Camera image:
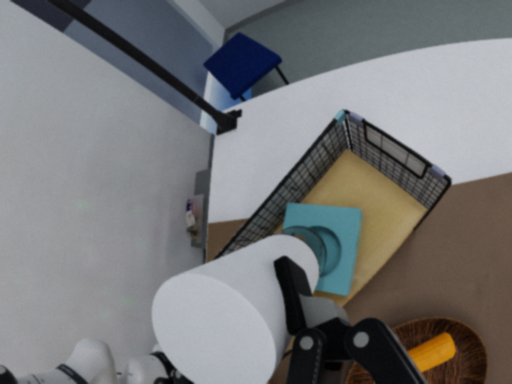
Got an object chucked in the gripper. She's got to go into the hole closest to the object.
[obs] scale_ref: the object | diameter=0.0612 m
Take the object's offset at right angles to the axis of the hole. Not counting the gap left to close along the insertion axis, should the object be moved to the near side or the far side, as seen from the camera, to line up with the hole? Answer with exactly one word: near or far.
near
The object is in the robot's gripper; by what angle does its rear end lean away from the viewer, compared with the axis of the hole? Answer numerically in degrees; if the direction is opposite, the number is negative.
-11
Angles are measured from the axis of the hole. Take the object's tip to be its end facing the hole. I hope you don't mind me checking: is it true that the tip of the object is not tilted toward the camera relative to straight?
Yes
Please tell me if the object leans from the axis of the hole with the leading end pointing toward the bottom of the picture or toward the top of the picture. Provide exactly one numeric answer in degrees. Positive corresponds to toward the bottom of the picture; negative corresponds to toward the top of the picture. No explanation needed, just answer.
-13
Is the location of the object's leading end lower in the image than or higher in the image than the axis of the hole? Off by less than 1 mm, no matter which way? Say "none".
Lower
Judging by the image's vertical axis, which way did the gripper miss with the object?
Down
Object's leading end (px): (298, 253)
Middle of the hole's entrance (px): (315, 251)
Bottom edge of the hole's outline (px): (310, 277)
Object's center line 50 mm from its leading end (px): (287, 265)
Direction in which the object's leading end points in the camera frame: [0.36, 0.05, 0.93]
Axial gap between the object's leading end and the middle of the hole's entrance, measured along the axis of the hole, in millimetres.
Hard to tell from this far: roughly 32 to 62 mm. A closer look would settle it.
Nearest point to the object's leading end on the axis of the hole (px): (305, 249)
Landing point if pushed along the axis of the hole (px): (309, 255)
